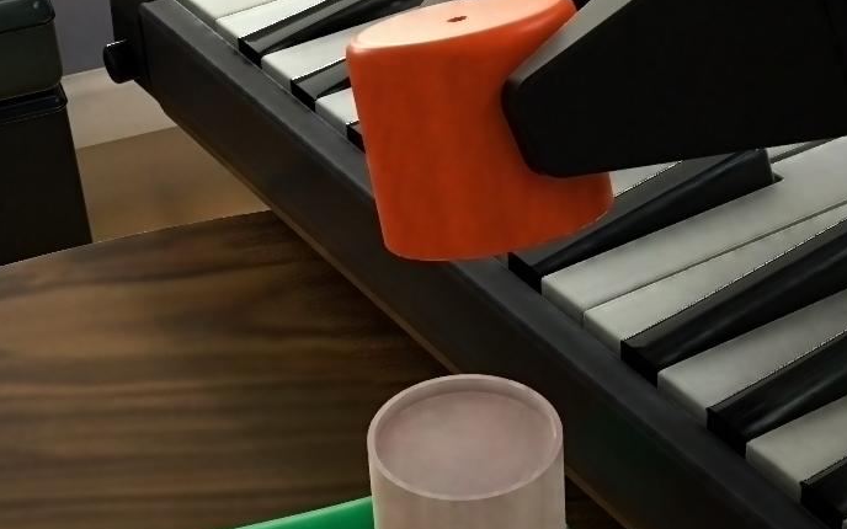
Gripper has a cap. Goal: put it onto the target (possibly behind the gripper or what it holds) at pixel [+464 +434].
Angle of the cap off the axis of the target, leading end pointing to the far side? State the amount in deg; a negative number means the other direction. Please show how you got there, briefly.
If it were straight, the cap would be seen about 56° from end-on
It's seen about 75° from end-on
Its upper end leans 75 - 56 = 19° to the far side, so its leading end points to the near side
Final answer: -19

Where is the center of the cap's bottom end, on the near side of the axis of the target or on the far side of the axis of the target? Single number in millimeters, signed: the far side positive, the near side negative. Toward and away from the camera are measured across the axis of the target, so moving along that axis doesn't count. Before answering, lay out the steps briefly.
Leading end at (499, 221), target at (464, 434)
Gap along the axis ≈ 26.7 mm
Pushed straight on, it lands at (507, 408)
Its miss has a component of 24.4 px to the far side
Scale that way ≈ 5.42 px/mm
Offset = 24.4 / 5.42 = 4.5 mm
Final answer: +4.5

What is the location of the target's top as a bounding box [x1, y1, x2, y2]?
[366, 373, 563, 500]

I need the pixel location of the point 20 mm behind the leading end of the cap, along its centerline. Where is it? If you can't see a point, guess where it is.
(463, 47)

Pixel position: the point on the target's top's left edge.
(366, 439)

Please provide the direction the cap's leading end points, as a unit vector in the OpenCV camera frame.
[0.20, 0.94, 0.29]

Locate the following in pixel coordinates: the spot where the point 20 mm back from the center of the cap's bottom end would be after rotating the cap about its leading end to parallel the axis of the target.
(492, 64)
